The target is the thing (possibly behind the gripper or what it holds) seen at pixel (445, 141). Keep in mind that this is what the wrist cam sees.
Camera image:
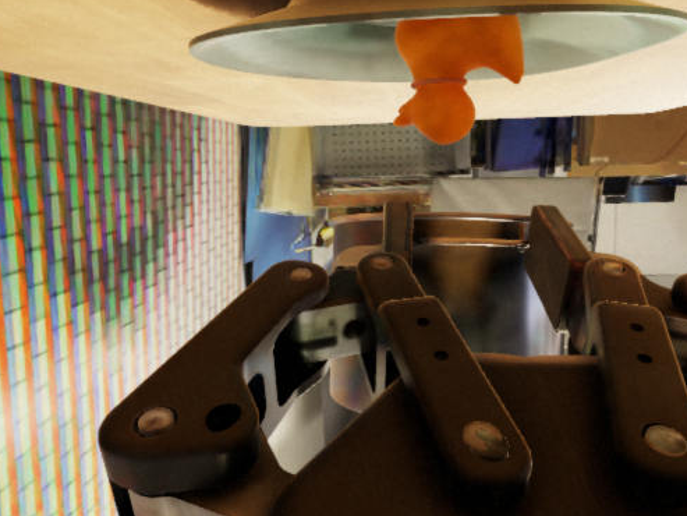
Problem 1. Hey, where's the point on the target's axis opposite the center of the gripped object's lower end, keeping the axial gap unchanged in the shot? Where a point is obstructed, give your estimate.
(446, 223)

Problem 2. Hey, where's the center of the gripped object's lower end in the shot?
(447, 223)

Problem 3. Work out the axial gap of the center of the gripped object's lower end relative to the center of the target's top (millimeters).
32.5

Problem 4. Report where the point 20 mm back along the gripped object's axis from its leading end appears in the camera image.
(446, 273)

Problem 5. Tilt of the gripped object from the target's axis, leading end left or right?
right

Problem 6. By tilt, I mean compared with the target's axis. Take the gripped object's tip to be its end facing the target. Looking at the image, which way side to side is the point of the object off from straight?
Right

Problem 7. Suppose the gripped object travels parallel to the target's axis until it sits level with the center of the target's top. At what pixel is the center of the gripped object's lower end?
(445, 141)

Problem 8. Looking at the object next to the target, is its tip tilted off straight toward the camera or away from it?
Its tip is tilted off away from the camera.

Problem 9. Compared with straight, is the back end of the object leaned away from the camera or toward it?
Toward the camera

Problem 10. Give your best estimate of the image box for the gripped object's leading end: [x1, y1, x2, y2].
[327, 210, 572, 231]

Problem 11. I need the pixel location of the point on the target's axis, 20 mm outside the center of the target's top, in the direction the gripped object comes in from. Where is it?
(446, 192)

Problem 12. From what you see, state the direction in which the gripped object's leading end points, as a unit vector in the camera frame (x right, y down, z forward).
[0.02, -1.00, 0.05]
